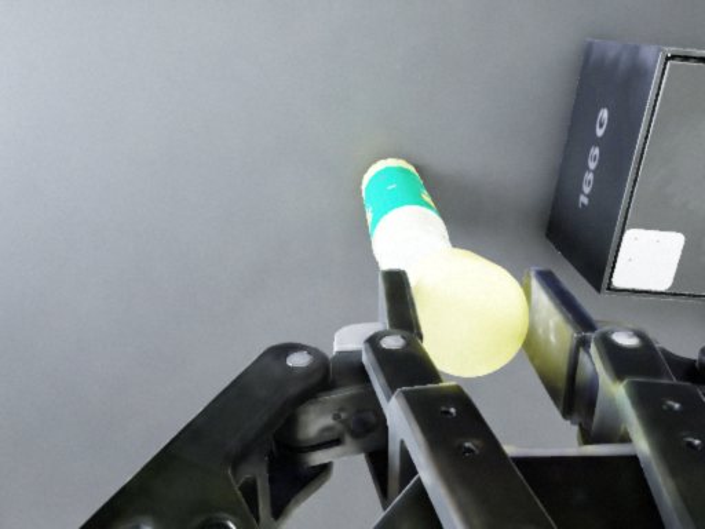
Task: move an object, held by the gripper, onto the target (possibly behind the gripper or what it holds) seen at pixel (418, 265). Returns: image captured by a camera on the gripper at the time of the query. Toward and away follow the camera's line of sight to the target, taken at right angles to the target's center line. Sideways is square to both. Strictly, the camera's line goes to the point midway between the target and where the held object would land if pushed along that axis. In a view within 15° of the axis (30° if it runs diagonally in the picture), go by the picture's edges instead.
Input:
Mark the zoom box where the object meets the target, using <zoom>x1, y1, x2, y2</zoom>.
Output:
<zoom>280, 140, 530, 390</zoom>
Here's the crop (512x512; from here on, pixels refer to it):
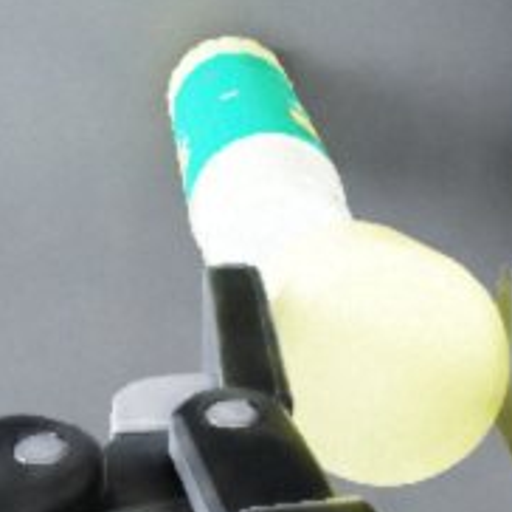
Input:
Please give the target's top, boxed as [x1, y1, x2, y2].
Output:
[211, 188, 355, 322]
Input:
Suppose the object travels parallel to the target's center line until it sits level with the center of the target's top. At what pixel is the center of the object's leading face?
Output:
(310, 233)
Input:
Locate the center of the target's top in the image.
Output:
(283, 256)
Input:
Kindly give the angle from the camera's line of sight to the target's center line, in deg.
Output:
22.8°
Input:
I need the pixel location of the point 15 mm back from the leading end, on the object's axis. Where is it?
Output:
(369, 347)
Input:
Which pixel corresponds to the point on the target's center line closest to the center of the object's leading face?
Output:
(317, 355)
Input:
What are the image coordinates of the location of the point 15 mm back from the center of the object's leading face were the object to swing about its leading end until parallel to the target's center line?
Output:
(369, 374)
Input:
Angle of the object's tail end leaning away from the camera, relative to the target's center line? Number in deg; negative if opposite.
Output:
-14.0
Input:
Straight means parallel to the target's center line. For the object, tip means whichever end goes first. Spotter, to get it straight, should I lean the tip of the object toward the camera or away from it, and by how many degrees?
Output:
Toward the camera, 14.0°
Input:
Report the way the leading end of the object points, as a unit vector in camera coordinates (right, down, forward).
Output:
[-0.02, -0.11, 0.99]
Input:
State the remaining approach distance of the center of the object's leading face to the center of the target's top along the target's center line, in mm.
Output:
39.1 mm
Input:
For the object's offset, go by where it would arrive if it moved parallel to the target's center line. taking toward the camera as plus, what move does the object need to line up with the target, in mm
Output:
-2.4 mm
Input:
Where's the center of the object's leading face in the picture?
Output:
(349, 327)
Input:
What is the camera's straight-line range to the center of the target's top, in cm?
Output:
23.1 cm
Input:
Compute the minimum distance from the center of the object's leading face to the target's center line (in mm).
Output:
6.2 mm
